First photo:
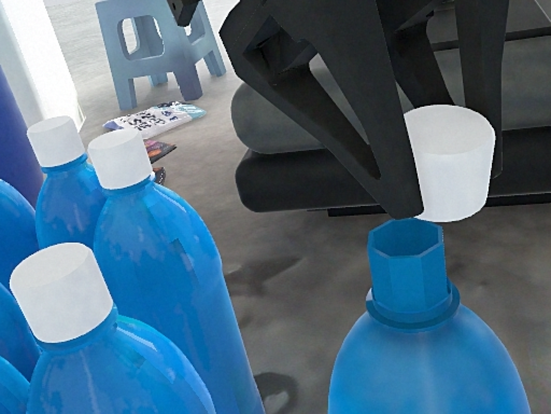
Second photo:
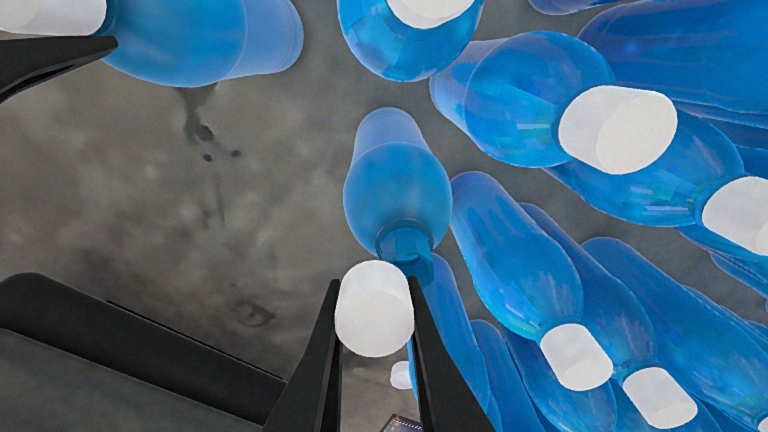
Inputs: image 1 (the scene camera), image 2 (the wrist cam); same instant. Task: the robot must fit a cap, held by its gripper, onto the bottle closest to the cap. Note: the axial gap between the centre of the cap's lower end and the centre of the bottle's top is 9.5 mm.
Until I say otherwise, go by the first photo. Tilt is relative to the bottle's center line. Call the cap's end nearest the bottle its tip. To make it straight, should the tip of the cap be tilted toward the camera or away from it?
The tip should be tilted 10° toward the camera.
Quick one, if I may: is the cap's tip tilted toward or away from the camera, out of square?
Away
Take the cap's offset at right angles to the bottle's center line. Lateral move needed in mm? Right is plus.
-12 mm
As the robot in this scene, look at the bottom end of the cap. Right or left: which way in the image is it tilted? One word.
left
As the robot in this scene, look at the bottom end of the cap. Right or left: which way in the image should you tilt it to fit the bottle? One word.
right
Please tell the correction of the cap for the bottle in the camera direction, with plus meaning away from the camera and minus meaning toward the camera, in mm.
-11 mm
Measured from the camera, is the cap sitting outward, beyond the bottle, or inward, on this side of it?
Outward
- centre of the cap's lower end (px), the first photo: [437, 191]
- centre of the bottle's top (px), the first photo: [404, 237]
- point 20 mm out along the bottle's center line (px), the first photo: [398, 182]
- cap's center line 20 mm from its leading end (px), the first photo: [441, 139]
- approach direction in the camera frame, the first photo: [0.20, 0.86, 0.46]
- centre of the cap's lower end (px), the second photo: [374, 292]
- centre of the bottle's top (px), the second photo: [408, 274]
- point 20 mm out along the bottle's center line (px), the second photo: [413, 304]
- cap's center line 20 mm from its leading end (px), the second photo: [374, 318]
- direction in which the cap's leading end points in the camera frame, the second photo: [-0.03, -0.27, 0.96]
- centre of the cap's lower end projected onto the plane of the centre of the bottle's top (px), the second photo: [374, 278]
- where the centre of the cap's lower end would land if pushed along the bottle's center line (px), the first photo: [439, 216]
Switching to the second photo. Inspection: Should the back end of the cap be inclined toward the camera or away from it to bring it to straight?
The back end should be inclined 12° away from the camera.
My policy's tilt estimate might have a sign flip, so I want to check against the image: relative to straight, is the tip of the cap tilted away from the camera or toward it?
The tip is tilted away from the camera.
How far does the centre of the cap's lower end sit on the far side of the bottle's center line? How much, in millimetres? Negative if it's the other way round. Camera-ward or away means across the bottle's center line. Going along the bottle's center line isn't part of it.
1
